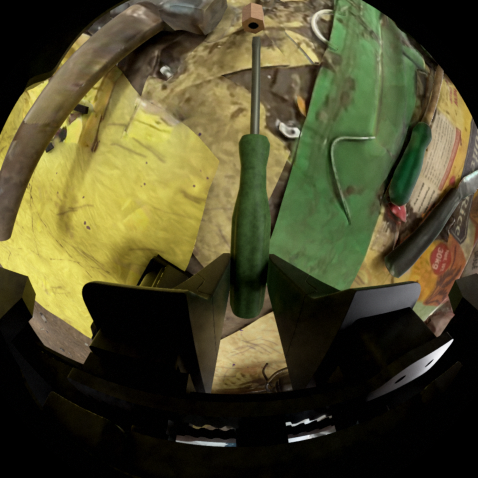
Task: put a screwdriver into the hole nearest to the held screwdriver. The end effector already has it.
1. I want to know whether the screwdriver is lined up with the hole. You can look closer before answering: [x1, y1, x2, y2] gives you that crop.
[210, 0, 310, 100]
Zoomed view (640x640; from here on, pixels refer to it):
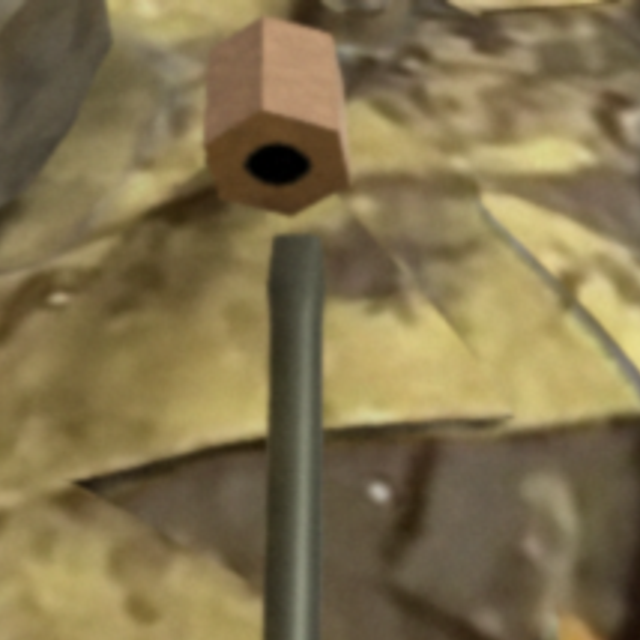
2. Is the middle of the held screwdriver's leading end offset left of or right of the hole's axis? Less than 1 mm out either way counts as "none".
Right
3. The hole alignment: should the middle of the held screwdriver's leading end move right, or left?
Left
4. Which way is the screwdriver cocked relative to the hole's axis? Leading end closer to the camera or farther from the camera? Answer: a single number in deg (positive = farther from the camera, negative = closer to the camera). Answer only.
-11
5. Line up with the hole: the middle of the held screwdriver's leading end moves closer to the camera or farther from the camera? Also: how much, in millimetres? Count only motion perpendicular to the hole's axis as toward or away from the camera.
Farther, 4 mm
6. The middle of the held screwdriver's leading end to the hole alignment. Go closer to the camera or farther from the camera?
Farther
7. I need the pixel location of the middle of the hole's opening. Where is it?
(277, 164)
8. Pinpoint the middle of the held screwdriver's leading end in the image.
(296, 236)
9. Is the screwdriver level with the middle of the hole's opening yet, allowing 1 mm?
No
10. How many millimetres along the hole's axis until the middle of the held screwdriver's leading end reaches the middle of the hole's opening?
22 mm
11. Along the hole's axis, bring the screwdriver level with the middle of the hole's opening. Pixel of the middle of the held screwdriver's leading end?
(294, 140)
